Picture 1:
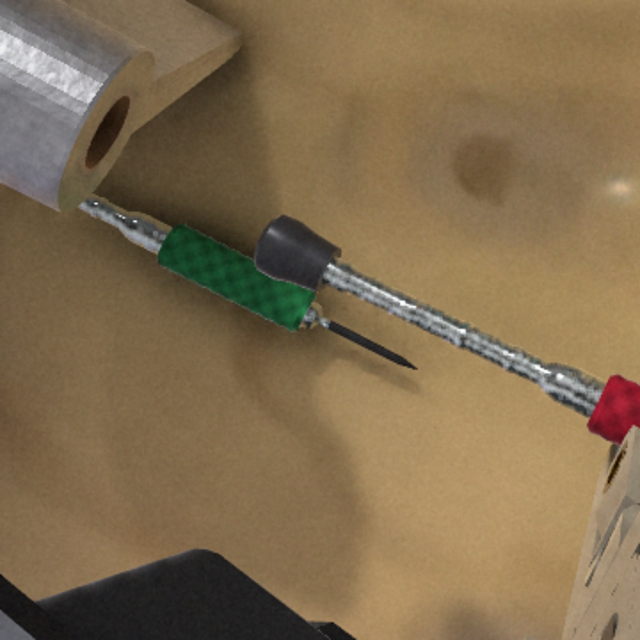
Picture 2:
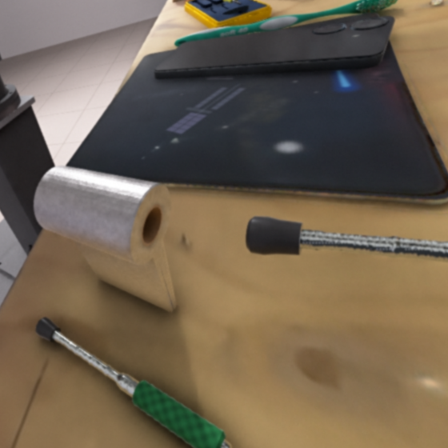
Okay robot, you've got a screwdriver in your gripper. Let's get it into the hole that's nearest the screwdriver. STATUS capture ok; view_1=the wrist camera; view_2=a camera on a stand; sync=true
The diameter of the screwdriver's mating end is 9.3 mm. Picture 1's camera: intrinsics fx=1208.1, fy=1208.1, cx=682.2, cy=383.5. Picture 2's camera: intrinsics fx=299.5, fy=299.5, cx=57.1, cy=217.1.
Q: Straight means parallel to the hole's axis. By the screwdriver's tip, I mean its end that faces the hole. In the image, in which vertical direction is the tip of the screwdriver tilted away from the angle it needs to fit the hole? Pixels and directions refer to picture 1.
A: Down
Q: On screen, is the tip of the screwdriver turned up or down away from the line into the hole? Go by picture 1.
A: down
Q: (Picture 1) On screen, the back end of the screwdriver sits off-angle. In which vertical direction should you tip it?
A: Down
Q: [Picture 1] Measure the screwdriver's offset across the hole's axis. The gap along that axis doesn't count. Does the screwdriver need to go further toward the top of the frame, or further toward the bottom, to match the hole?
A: Further toward the top
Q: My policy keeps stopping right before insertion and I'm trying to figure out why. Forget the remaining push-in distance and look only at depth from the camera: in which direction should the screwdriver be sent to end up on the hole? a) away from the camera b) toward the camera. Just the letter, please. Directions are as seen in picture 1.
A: a
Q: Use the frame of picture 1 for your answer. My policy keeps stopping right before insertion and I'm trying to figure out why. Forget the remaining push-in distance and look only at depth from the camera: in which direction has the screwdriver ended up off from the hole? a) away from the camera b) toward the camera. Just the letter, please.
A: b
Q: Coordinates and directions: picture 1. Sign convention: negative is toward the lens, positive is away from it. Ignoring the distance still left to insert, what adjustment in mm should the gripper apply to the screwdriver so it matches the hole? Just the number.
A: 7.2
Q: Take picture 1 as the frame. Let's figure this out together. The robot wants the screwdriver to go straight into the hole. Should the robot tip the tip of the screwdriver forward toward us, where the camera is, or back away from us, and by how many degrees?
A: Forward toward us, 10.8 degrees.
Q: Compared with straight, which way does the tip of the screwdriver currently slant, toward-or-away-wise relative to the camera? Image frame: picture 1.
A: Away from the camera
